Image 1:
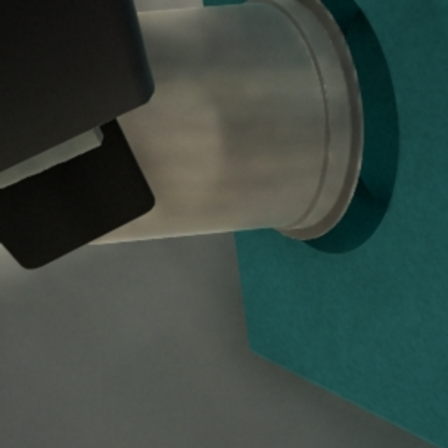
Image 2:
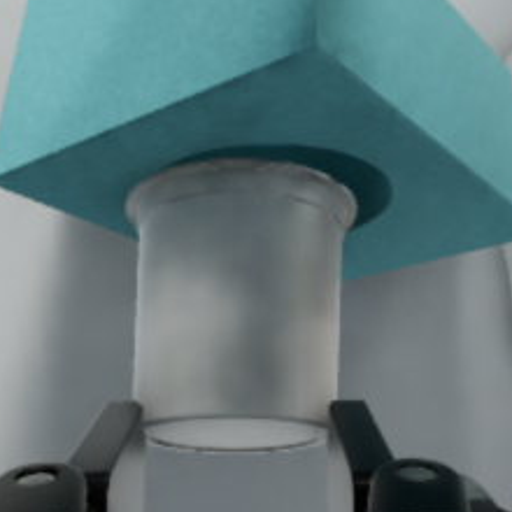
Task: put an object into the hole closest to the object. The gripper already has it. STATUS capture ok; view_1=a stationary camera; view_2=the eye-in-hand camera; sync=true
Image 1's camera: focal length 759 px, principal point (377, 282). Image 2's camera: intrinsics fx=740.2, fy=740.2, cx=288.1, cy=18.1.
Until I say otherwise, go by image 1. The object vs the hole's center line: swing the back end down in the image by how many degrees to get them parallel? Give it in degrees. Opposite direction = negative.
2
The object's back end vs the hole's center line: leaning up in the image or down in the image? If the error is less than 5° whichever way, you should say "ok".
ok
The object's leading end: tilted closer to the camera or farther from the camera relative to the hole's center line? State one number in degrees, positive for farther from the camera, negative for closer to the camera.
1
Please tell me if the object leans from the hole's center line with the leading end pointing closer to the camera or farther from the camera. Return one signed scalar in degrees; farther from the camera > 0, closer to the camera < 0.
1
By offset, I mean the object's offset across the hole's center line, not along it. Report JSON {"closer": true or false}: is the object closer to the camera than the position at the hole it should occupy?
{"closer": false}
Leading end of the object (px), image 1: (287, 116)
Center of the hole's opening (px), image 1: (310, 120)
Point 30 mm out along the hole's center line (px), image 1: (167, 140)
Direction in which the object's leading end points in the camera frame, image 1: [0.78, -0.21, 0.59]
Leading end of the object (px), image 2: (242, 211)
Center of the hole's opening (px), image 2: (268, 200)
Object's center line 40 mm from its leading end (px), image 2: (235, 413)
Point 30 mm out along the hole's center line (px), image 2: (269, 347)
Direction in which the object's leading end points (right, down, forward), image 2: [-0.01, -0.78, 0.62]
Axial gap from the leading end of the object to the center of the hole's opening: 1.0 mm
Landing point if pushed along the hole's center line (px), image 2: (242, 206)
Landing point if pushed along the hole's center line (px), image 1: (292, 115)
